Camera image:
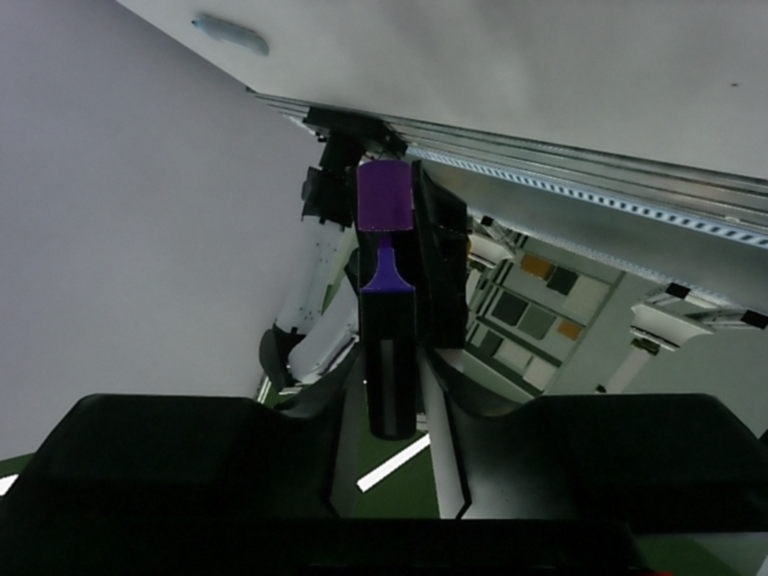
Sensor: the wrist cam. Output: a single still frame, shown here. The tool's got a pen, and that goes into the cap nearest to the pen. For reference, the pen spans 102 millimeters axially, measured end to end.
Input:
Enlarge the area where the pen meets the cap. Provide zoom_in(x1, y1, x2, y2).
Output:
zoom_in(340, 190, 440, 290)
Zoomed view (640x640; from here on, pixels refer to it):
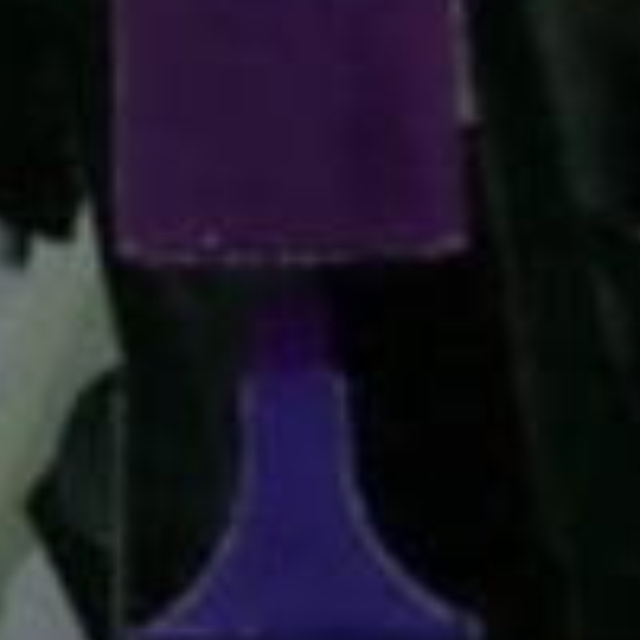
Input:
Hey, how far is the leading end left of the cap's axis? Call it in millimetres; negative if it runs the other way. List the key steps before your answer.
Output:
Leading end at (291, 291), cap at (291, 248)
Gap along the axis ≈ 3.3 mm
Pushed straight in, it lands at (290, 249)
Its miss has a component of 0.4 px left
Scale that way ≈ 12.87 px/mm
Offset = 0.4 / 12.87 = 0.0 mm
Answer: 0.0
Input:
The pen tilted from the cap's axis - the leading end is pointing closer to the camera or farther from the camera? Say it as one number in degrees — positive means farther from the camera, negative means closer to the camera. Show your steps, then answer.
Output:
If it were straight, the pen would be seen about 85° from end-on
It's seen about 82° from end-on
Its rear end leans 85 - 82 = 3° closer to the camera, so its leading end points farther from the camera
Answer: +3
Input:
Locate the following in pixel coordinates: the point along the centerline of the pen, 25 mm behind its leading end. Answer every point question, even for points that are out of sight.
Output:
(303, 612)
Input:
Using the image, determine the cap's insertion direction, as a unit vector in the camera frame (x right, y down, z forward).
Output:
[-0.02, -1.00, -0.09]
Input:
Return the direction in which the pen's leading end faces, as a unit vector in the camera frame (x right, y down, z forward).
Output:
[-0.04, -1.00, -0.03]
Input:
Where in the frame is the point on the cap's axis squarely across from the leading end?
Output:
(291, 291)
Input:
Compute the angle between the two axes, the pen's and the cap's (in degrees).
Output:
3°
